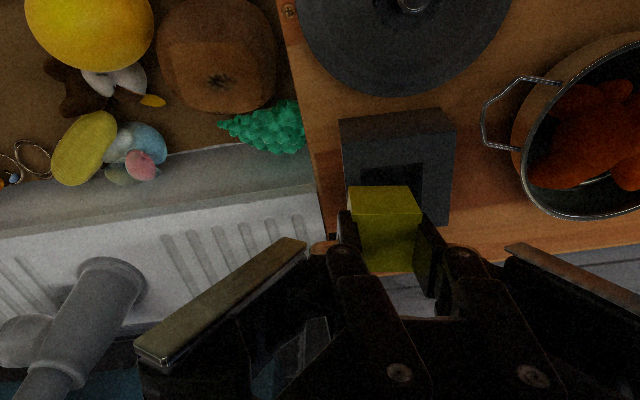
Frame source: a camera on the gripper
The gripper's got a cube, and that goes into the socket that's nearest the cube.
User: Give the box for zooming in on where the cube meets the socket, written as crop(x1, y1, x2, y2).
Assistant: crop(290, 140, 460, 310)
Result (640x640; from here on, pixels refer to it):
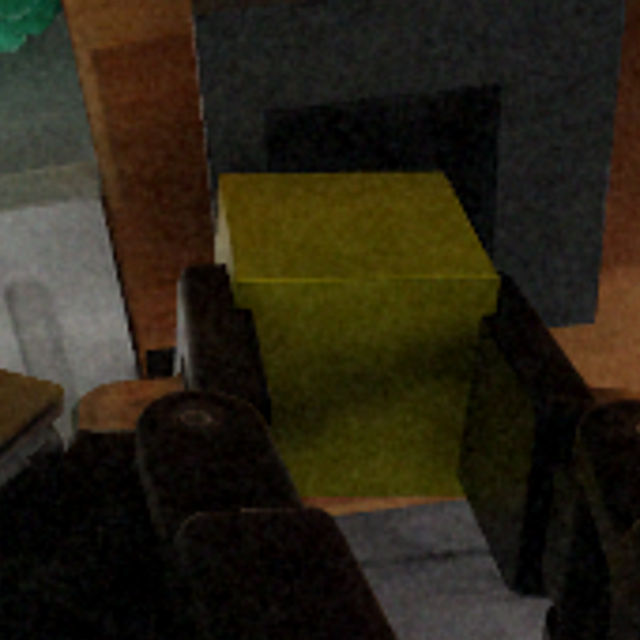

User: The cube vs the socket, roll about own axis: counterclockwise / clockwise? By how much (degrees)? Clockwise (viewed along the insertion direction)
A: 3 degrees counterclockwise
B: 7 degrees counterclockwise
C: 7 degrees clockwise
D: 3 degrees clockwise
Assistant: C

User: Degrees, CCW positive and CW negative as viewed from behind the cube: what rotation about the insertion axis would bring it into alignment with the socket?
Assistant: 7°

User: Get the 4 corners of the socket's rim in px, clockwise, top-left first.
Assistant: [263, 110], [500, 83], [493, 274], [277, 297]

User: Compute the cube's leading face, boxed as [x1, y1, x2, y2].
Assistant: [212, 171, 444, 369]

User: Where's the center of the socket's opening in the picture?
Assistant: [383, 196]

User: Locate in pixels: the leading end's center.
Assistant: [324, 273]

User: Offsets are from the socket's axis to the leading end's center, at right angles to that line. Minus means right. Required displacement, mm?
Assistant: -10.3 mm

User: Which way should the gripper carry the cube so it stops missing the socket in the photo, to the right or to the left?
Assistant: It should carry it to the right.

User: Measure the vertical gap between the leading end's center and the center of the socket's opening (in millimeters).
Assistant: 14.3 mm

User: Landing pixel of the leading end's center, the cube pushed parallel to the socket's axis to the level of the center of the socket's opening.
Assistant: [310, 212]

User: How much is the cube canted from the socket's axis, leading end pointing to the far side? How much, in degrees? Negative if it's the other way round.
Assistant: 9

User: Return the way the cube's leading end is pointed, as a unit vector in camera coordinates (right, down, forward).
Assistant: [0.00, -0.45, 0.89]

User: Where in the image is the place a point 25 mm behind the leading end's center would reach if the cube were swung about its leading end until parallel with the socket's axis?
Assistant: [352, 403]
